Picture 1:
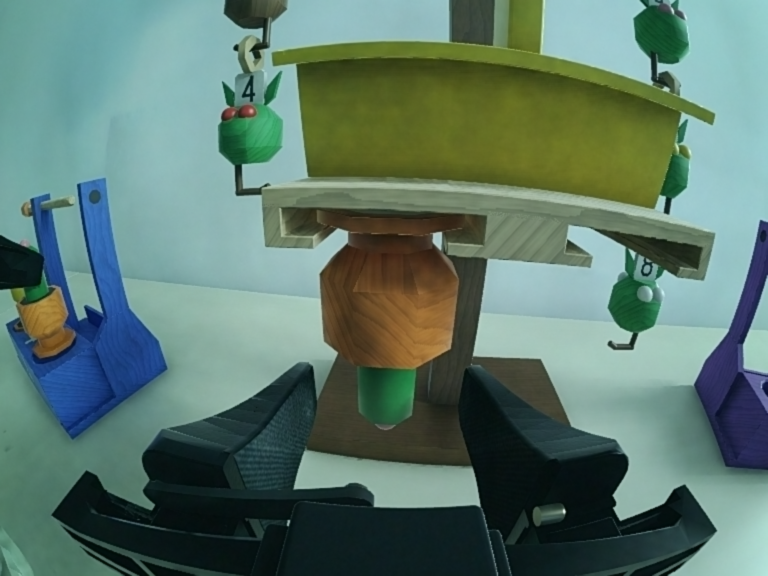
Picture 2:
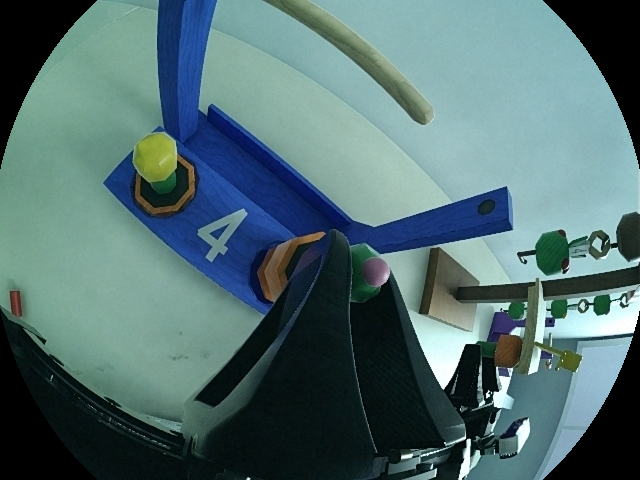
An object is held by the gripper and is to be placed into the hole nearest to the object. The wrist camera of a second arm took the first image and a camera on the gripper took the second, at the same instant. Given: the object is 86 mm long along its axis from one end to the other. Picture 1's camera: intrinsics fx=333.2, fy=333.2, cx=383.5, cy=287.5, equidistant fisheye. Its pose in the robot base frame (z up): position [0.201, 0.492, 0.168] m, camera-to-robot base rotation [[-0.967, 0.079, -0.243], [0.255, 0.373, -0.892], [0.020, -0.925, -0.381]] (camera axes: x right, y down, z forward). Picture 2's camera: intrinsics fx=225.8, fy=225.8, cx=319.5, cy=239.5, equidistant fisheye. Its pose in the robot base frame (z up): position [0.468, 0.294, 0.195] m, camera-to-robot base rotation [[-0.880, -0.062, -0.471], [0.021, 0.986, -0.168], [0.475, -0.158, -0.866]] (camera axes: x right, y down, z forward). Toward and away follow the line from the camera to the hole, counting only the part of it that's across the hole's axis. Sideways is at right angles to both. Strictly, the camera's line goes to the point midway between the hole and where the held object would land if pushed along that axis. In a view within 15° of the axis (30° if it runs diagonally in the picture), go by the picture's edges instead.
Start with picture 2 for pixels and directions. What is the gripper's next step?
Shift the object 2.9 mm closer to the camera. Then guide it straight in.
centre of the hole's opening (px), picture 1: (53, 348)
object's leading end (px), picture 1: (54, 344)
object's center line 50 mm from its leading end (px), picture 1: (34, 285)
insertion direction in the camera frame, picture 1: [-0.02, 0.92, 0.38]
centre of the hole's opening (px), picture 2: (283, 276)
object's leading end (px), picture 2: (289, 276)
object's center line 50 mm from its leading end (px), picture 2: (328, 274)
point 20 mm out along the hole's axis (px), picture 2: (294, 276)
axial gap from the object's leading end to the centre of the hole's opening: 3.2 mm
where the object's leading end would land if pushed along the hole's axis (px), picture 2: (287, 276)
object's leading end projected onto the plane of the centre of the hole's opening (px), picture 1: (56, 347)
